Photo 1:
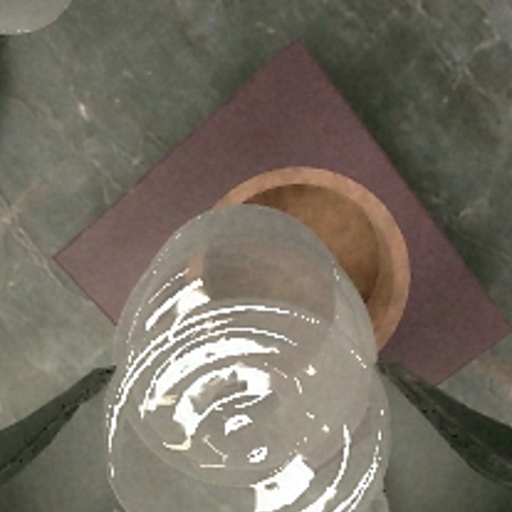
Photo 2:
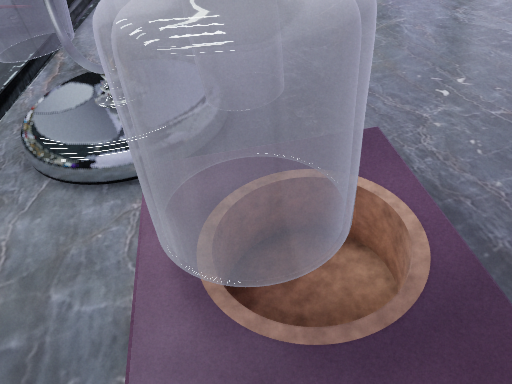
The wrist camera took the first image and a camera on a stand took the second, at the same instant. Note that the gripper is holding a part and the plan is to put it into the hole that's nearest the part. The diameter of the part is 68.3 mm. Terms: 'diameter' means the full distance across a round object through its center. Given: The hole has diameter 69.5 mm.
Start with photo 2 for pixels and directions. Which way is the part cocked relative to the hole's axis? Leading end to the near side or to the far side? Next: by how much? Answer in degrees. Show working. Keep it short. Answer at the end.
If it were straight, the part would be seen about 47° from end-on
It's seen about 48° from end-on
Its back end leans 48 - 47 = 1° to the far side, so its leading end points to the near side
Final answer: near side, 1 degree

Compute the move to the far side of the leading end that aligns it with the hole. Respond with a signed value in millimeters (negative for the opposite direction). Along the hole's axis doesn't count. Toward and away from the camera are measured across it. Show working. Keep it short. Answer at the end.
Photo 2: leading end at (253, 208), hole at (308, 238)
Photo 1: leading end at (244, 303), hole at (297, 283)
Let g be the gap along the axis, d the offset away from photo 2's camera, and s the offset to the right in photo 2
s ≈ -18.7 mm
In photo 2 it looks 10.2 mm out along the axis: 0.68 g + 0.73 d + 0.07 s = 10.2
In photo 1 it looks 2.1 mm out along the axis: 0.24 g - 0.93 d - 0.27 s = 2.1
Solving: g = 10.6 mm, d = 5.9 mm
Final answer: -5.9

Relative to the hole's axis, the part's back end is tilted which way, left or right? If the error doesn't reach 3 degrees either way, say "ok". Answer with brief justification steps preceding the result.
Leading end at (253, 208)
50 mm back along its center line: (240, 73)
If it were straight, that would be at (235, 74)
The difference has a component of 5.0 px right
At about 3.67 px/mm, that's 5.0 / 3.67 = 1.4 mm
Its back end leans asin(1.4 / 50) = 2° that way, so its leading end points left
Final answer: ok
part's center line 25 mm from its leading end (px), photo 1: (245, 322)
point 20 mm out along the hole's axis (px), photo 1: (301, 297)
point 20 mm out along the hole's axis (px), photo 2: (308, 196)
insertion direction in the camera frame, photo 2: [0.09, 0.76, 0.65]
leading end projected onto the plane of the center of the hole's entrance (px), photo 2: (256, 230)
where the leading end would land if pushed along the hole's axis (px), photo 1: (245, 295)
